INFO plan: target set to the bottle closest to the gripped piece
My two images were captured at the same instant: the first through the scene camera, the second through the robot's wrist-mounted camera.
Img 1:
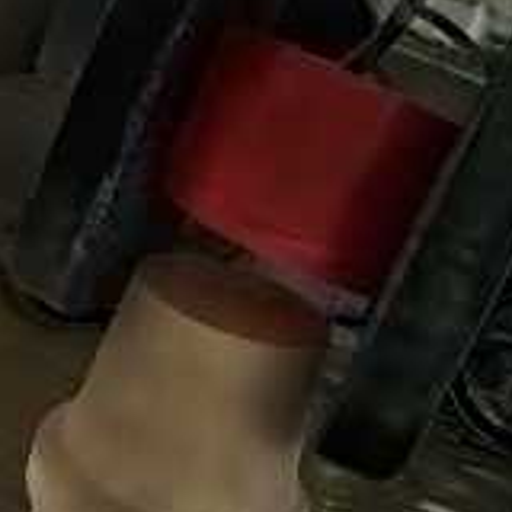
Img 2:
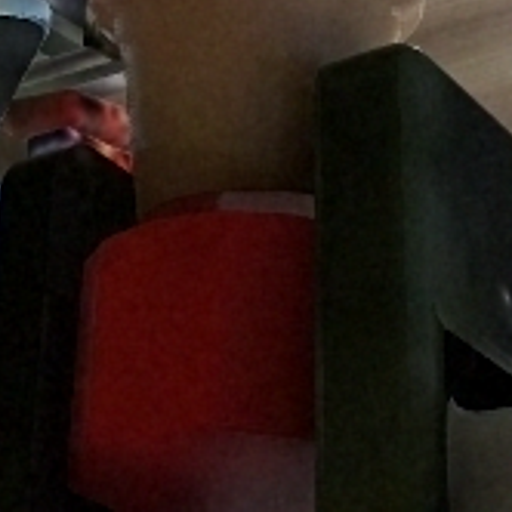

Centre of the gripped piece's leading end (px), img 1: (286, 240)
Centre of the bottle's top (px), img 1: (236, 296)
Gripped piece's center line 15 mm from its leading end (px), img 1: (358, 83)
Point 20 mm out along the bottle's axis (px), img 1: (318, 74)
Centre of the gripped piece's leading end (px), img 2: (249, 282)
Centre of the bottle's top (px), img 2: (255, 229)
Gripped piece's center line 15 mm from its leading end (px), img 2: (243, 486)
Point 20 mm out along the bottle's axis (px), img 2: (253, 499)
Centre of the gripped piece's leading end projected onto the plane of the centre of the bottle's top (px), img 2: (249, 212)
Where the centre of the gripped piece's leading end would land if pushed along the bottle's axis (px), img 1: (266, 295)
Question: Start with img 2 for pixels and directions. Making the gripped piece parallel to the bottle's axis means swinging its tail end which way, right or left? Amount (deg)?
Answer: Right, 1 degree
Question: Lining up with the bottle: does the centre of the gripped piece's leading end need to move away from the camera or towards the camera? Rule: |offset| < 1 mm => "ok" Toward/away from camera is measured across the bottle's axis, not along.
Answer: Away
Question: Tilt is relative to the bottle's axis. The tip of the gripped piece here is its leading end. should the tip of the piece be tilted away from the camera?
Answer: no
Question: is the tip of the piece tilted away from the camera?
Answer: yes
